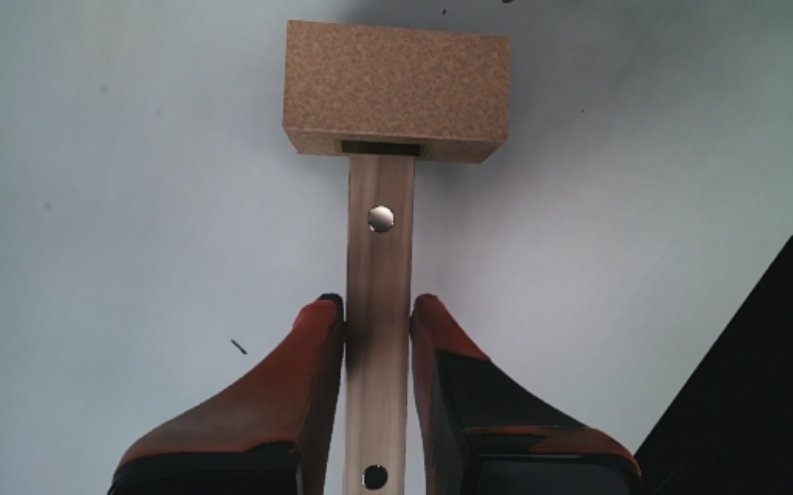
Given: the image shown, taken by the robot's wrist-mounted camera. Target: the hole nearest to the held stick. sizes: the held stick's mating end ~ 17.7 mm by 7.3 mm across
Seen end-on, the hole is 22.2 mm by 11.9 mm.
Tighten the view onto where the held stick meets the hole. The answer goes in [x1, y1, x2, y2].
[210, 30, 540, 360]
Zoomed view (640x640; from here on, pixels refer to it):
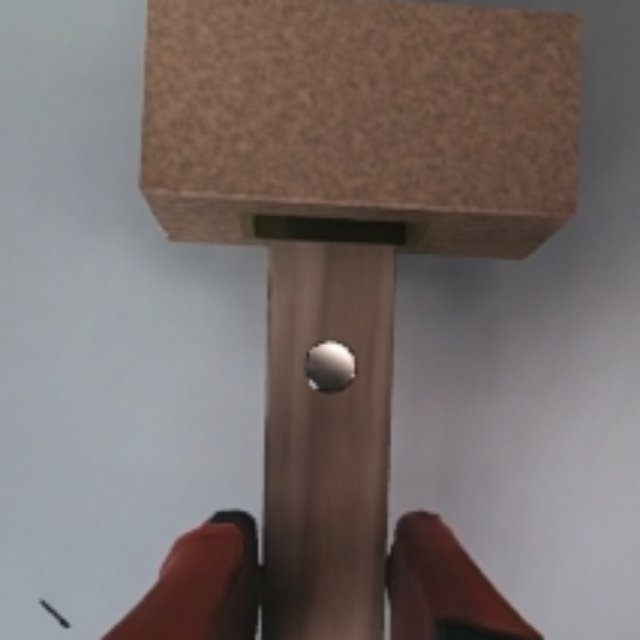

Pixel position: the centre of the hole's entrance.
(333, 230)

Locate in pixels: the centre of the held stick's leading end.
(331, 243)

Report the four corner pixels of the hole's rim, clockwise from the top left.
(251, 214), (418, 223), (406, 245), (254, 237)

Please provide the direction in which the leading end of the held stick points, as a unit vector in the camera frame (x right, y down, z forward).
[0.03, -1.00, -0.08]

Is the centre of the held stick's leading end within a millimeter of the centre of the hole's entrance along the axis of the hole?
yes

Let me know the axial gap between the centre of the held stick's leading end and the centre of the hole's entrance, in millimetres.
0.9

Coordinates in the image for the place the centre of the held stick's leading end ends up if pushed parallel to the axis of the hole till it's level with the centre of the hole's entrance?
(331, 237)

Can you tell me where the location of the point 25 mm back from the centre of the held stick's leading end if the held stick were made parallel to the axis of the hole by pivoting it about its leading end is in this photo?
(325, 416)

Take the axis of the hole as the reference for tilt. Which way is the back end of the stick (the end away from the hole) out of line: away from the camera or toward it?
Away from the camera

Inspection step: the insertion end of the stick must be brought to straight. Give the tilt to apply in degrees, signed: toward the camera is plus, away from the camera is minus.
-7°

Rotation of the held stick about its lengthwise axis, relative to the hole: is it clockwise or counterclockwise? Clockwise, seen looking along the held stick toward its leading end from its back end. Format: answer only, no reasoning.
clockwise

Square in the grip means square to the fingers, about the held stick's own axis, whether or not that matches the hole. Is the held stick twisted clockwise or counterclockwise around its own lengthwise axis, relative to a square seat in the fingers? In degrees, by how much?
7° clockwise

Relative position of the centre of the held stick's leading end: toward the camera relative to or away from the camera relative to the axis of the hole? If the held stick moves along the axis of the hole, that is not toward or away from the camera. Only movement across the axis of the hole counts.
away

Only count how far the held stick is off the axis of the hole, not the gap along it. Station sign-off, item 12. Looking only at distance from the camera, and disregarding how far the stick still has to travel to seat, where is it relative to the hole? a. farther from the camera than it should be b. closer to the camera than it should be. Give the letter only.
a

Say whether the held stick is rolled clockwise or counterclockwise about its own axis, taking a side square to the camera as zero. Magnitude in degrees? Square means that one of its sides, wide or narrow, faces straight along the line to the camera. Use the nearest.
8° clockwise
